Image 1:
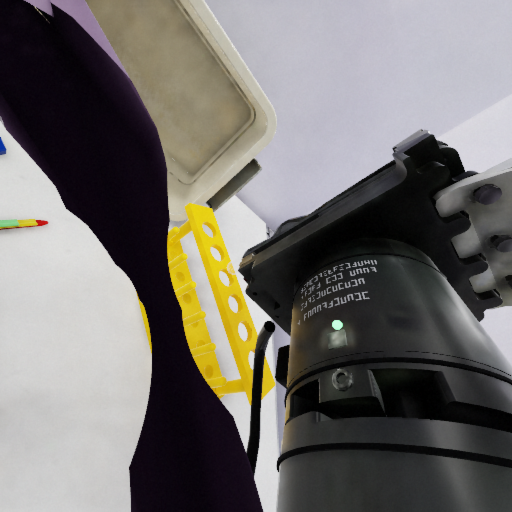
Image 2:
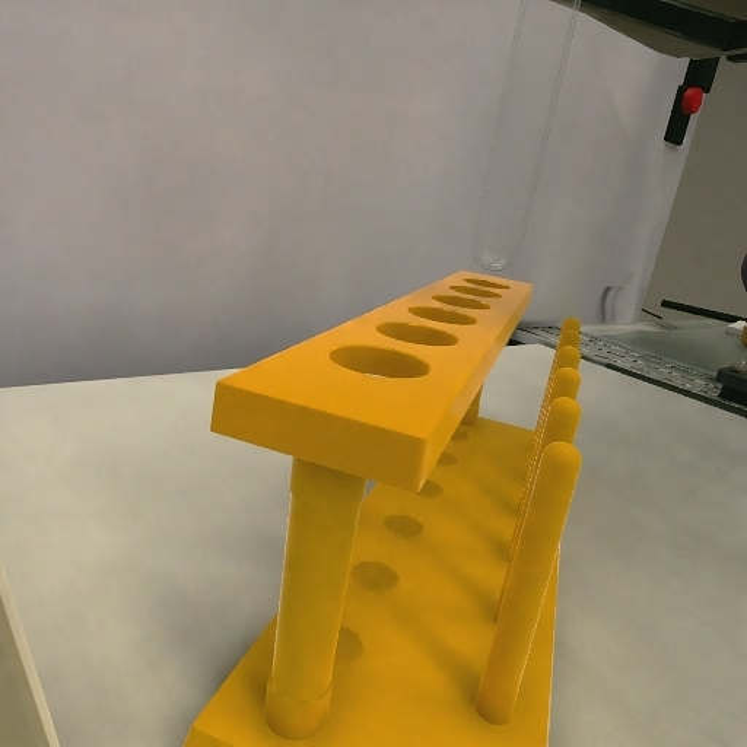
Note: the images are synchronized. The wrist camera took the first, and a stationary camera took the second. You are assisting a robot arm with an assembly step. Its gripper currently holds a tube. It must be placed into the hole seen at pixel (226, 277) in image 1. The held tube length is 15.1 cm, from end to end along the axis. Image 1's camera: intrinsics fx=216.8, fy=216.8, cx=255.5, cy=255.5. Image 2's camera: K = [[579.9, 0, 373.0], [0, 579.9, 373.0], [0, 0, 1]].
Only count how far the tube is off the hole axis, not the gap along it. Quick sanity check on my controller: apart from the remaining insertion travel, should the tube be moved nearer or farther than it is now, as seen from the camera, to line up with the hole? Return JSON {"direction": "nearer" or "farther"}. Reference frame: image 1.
{"direction": "farther"}
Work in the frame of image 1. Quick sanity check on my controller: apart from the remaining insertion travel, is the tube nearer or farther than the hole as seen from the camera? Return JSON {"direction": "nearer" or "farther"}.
{"direction": "nearer"}
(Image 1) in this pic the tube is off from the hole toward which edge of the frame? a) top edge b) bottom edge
a
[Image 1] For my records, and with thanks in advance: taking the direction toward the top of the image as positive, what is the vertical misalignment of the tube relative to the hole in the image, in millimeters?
+5.4 mm
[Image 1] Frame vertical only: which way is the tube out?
Toward the top
